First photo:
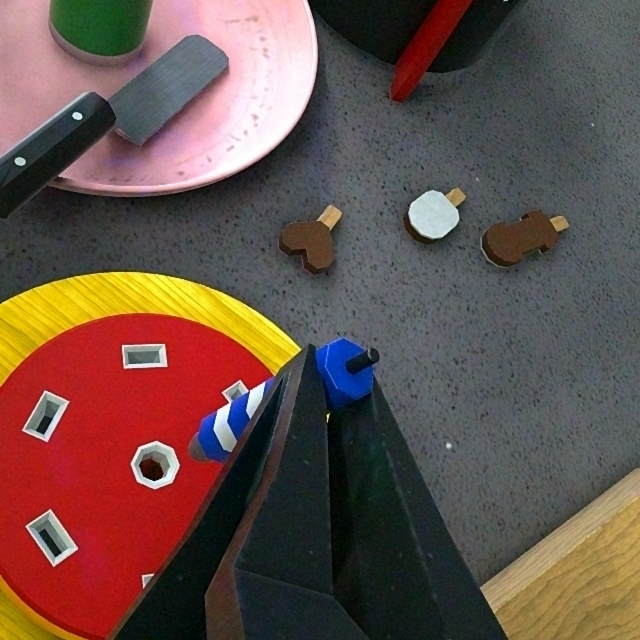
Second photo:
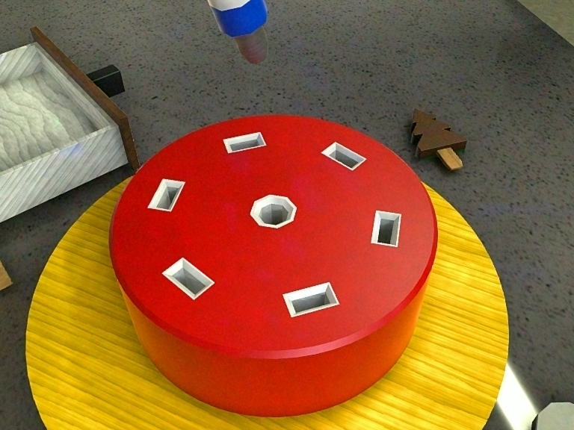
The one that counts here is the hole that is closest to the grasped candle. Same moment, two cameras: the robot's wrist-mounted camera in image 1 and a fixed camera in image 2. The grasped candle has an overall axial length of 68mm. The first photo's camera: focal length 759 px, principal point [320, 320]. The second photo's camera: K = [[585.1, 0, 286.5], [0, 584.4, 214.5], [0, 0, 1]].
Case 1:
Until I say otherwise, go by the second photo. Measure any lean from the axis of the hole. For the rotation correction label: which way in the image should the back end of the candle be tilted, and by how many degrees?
Right, 15.3°
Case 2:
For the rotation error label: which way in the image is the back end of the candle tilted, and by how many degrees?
Left, 15.3°
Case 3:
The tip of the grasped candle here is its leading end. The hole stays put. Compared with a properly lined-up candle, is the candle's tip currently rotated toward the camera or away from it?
The tip is rotated 4.5° away from the camera.
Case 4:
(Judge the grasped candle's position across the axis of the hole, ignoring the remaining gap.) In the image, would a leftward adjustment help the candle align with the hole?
No
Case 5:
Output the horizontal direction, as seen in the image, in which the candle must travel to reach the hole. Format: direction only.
right
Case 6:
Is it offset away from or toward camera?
Away
